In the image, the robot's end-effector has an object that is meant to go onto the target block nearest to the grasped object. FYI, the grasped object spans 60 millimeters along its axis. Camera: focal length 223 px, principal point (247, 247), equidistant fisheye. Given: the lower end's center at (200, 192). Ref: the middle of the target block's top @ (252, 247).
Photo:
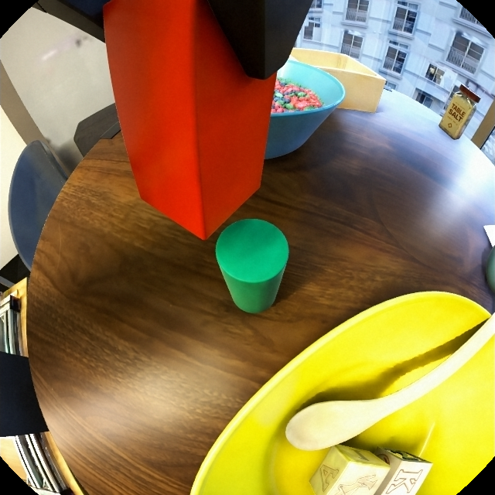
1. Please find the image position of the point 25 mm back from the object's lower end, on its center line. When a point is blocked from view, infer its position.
(196, 120)
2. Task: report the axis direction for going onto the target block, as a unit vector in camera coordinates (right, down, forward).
[0.02, 0.47, 0.88]
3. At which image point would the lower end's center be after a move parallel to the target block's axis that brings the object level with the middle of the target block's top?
(211, 229)
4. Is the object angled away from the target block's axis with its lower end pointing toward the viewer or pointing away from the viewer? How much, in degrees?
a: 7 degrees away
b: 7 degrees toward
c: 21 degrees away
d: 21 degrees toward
b
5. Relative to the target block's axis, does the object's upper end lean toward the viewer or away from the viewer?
away
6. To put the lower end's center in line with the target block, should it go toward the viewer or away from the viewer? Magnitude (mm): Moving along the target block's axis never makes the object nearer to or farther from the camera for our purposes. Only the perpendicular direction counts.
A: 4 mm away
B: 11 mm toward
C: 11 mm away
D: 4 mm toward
B
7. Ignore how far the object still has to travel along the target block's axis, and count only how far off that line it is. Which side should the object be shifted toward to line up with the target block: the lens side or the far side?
the lens side
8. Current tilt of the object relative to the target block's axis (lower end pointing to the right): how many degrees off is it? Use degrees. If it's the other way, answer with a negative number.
-8
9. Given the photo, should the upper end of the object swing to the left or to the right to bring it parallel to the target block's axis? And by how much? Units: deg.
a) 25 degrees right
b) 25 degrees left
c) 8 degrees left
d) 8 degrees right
c
